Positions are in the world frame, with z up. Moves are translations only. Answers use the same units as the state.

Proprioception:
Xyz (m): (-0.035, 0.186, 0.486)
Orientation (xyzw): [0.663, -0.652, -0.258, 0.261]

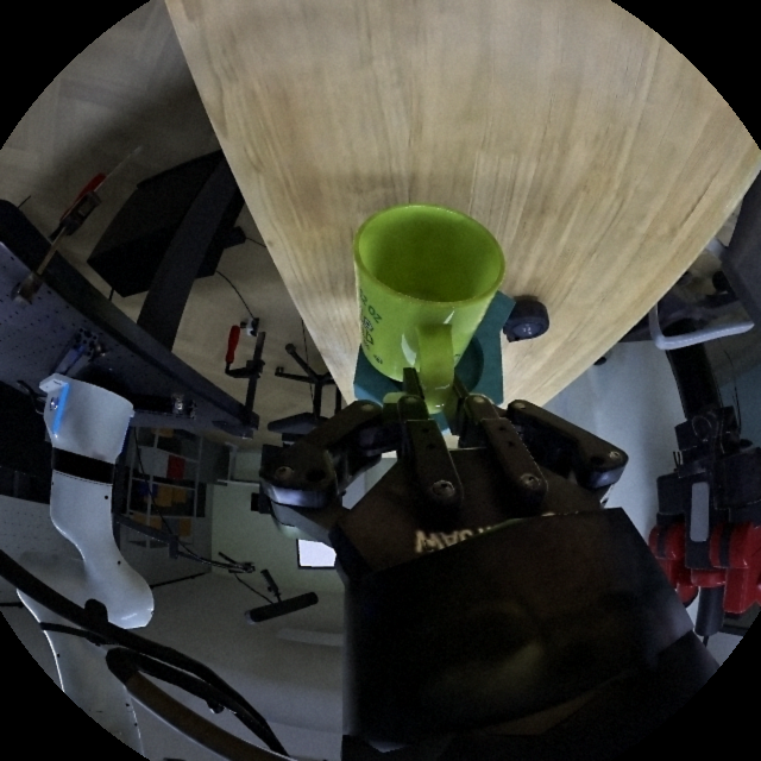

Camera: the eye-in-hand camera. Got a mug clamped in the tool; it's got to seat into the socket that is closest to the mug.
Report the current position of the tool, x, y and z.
(-0.035, 0.186, 0.486)

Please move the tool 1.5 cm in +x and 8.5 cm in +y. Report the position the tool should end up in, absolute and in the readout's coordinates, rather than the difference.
(-0.020, 0.271, 0.486)
